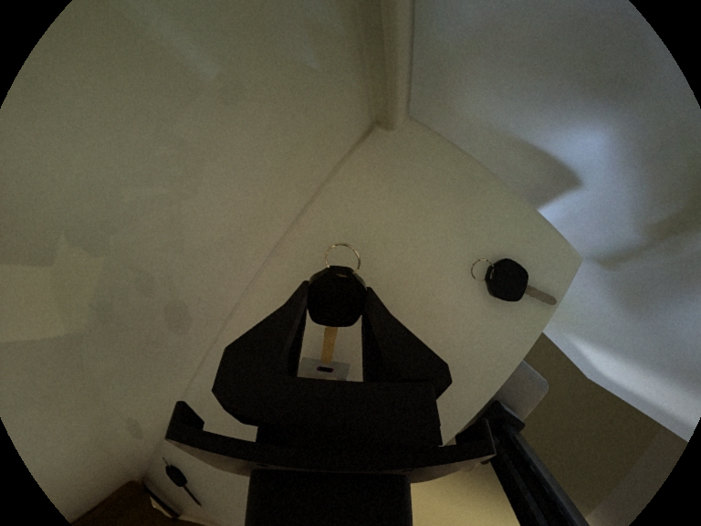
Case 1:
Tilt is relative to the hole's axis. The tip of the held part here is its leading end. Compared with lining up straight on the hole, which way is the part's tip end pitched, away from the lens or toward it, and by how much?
Away from the lens, 12°
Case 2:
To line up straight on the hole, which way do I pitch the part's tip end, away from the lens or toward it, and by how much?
Toward the lens, 12°
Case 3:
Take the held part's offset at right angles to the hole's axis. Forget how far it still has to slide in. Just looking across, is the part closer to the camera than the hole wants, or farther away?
closer
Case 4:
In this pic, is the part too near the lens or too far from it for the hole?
Too near
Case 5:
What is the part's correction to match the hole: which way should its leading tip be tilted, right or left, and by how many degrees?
Right, 7 degrees
